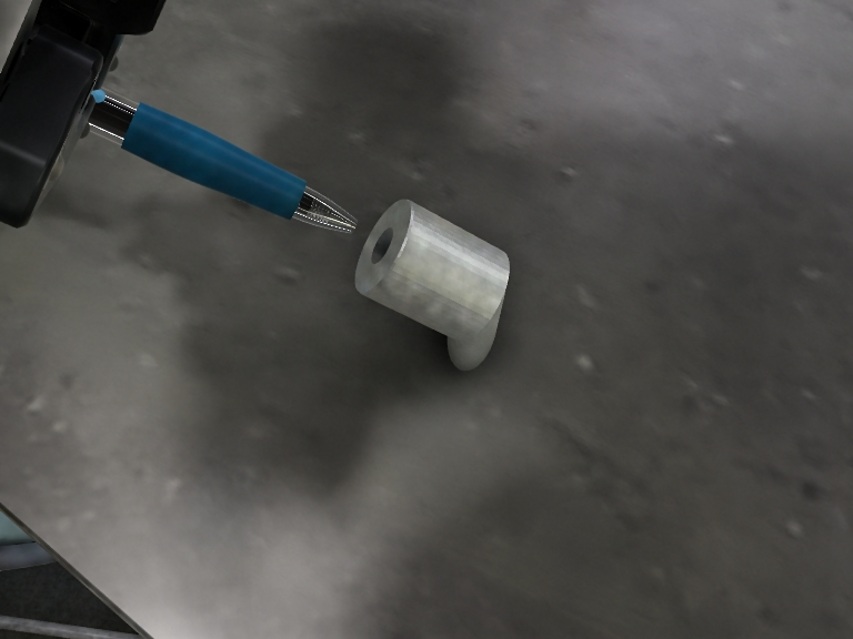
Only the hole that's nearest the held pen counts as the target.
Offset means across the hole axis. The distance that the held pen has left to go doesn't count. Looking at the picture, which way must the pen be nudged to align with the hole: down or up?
Down
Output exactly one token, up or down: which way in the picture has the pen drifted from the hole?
up
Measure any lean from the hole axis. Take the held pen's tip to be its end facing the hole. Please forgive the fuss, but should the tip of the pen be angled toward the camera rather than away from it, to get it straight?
No
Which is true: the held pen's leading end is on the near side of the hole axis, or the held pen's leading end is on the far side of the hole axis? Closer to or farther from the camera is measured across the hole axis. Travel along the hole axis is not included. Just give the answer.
Near side
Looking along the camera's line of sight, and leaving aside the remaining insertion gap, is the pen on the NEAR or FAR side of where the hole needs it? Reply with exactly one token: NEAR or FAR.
NEAR
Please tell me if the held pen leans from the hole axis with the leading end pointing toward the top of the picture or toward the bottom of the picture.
Up
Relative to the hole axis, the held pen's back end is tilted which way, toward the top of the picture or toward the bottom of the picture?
Down
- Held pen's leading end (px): [354, 226]
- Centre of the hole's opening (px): [382, 245]
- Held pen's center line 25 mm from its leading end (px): [255, 181]
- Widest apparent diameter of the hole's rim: 40 px
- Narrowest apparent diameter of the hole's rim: 13 px
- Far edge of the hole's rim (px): [376, 242]
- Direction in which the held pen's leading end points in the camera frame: [0.88, 0.38, 0.30]
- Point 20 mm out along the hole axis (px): [309, 208]
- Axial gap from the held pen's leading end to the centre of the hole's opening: 9.1 mm
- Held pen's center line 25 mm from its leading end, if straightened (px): [259, 177]
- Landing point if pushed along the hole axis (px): [386, 243]
